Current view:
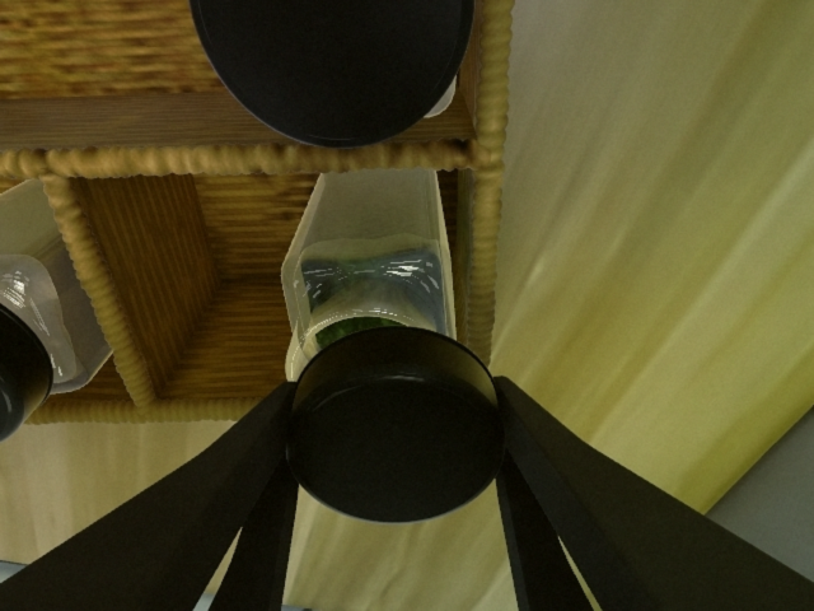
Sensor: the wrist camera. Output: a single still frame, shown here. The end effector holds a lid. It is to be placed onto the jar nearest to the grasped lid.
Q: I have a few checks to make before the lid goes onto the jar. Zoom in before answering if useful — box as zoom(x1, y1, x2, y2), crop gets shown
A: zoom(120, 180, 500, 560)
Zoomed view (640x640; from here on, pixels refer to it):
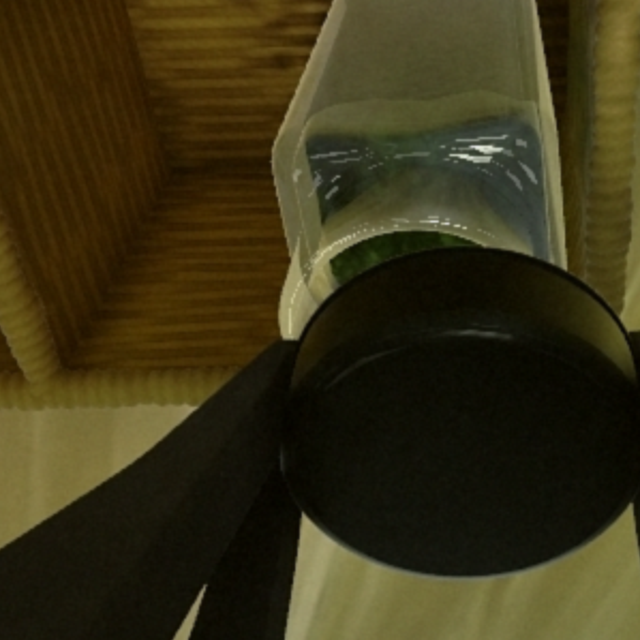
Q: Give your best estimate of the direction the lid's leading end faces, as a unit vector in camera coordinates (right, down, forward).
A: [-0.02, -0.52, 0.85]
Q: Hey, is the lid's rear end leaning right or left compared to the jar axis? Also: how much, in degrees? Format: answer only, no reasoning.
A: Right, 1°
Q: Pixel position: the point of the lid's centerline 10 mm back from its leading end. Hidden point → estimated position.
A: [465, 446]
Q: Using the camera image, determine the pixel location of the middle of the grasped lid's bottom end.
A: [465, 386]
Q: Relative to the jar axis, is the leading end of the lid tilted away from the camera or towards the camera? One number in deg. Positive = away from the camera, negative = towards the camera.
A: 1
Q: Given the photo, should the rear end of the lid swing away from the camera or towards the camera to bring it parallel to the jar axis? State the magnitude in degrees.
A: Away, 1°
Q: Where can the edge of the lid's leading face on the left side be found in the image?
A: [291, 379]
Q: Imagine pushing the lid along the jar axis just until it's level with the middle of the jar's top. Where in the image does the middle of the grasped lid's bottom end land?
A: [466, 345]
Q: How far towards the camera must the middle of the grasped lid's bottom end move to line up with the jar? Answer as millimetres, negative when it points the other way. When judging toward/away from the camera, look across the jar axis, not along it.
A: 2
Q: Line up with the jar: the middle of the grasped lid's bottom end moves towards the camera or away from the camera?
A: Towards
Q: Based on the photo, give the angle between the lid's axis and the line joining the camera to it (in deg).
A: 43°
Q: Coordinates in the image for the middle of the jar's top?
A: [419, 333]
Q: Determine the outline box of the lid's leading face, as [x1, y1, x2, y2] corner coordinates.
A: [291, 244, 637, 502]
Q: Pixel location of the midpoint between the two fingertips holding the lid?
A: [464, 371]
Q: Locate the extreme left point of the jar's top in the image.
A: [276, 324]
